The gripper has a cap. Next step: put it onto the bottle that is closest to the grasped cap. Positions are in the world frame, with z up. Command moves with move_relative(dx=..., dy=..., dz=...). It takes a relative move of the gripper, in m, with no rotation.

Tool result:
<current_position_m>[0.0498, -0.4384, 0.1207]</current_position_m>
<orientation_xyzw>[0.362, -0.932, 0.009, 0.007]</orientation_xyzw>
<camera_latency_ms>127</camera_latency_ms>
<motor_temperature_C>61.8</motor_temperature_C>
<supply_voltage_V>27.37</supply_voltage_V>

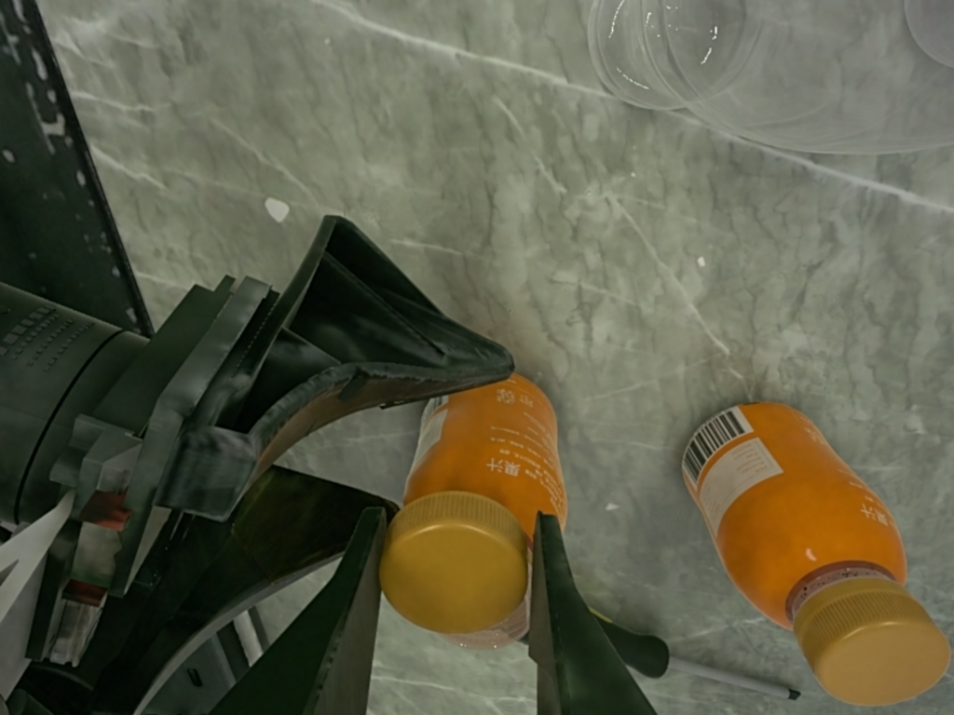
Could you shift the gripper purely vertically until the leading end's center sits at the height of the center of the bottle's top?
move_relative(dx=0.0000, dy=0.0000, dz=-0.0062)

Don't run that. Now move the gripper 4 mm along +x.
move_relative(dx=0.0040, dy=0.0000, dz=0.0000)
